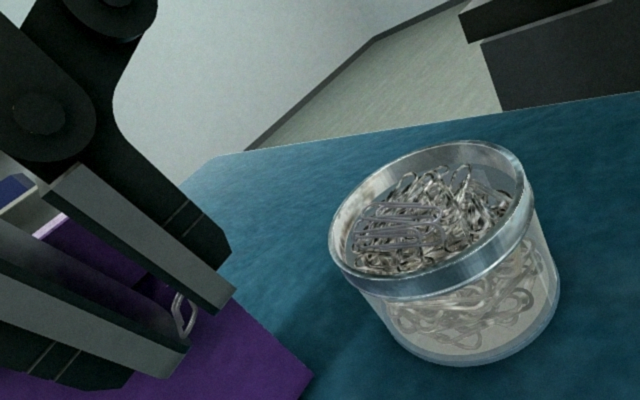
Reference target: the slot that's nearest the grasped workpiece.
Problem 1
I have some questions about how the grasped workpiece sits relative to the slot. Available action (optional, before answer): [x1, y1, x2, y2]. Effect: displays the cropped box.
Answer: [100, 210, 260, 370]
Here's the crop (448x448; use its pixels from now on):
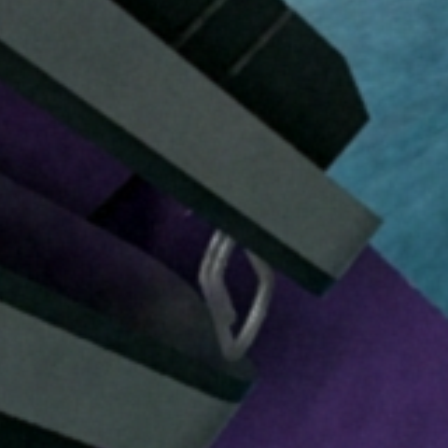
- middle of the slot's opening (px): (143, 212)
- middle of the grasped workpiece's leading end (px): (219, 234)
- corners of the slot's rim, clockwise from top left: (55, 247), (174, 135), (224, 179), (111, 290)
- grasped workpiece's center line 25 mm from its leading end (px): (250, 304)
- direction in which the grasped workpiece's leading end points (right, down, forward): [-0.46, 0.05, 0.88]

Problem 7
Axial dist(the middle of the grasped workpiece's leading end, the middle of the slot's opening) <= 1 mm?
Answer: yes
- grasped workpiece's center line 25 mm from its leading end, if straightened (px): (300, 331)
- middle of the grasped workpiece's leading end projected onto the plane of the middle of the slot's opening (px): (217, 231)

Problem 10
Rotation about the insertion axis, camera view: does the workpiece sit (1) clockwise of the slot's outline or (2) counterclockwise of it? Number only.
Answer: 2

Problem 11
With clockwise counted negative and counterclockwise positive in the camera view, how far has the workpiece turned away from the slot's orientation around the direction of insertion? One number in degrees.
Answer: +20.4°

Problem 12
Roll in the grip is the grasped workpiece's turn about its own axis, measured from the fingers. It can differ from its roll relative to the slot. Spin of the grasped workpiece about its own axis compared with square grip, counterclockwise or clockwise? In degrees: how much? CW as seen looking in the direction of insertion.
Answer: counterclockwise, 14.7 degrees

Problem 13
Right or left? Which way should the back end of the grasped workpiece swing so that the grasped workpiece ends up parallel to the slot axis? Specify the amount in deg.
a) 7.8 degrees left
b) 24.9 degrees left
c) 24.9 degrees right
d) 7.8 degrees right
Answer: d

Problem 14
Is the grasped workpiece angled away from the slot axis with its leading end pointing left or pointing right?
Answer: right

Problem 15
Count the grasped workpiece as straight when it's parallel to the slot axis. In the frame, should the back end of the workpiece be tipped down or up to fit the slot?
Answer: down

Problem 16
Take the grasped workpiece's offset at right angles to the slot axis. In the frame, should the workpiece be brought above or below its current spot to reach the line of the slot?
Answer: Above

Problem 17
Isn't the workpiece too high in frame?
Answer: No
